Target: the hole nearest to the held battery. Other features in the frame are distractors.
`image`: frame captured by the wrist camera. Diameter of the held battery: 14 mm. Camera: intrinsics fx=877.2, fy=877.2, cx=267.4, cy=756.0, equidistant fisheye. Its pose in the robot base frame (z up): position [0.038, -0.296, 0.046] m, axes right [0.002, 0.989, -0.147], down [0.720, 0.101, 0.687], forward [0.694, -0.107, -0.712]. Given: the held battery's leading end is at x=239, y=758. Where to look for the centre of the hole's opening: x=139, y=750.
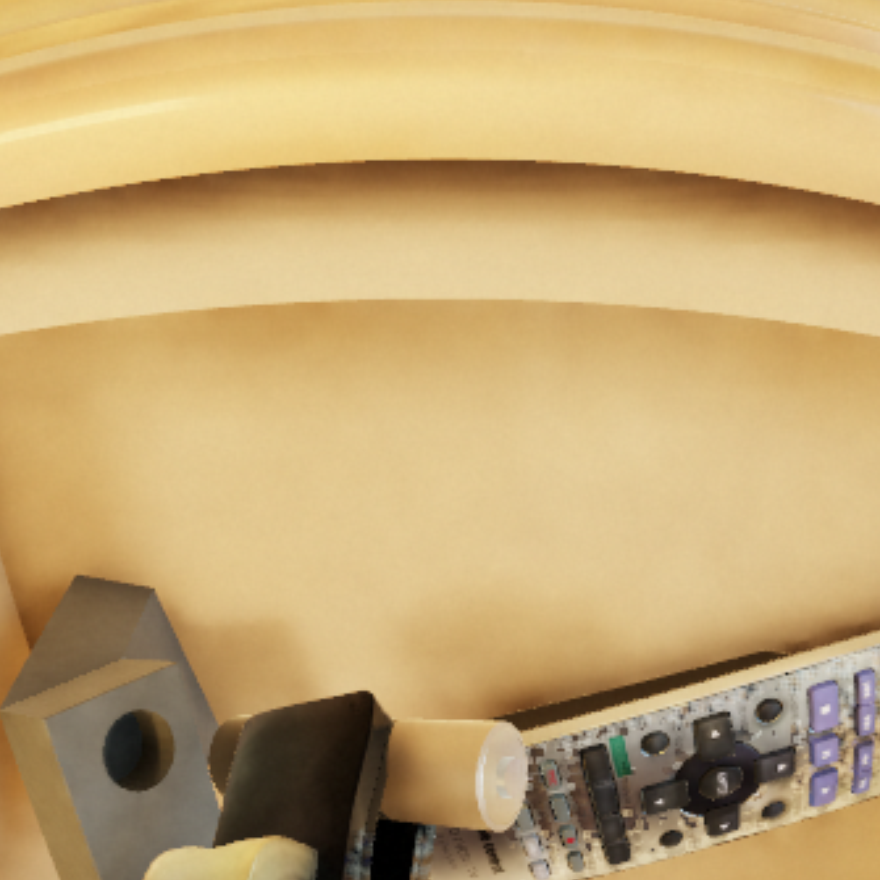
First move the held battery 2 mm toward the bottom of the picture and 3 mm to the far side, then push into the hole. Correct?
Not yet. That move goes the wrong way. Tilt the held battery's back end 5° toward the bottom of the picture and 8° to the near side, pivoting on its leading end. Shift the held battery 2 mm toward the bottom of the picture and 3 mm to the near side. Then push it straight in.
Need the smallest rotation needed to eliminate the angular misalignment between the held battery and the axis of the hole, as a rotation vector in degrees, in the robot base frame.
[8, 3, 3]
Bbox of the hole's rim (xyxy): [102, 709, 174, 791]
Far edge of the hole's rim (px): x=174, y=757
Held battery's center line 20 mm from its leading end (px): x=335, y=765
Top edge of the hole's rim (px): x=148, y=709
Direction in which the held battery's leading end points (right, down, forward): [-0.73, -0.05, 0.68]
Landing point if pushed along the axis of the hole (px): x=156, y=743
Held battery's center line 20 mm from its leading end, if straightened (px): x=320, y=774
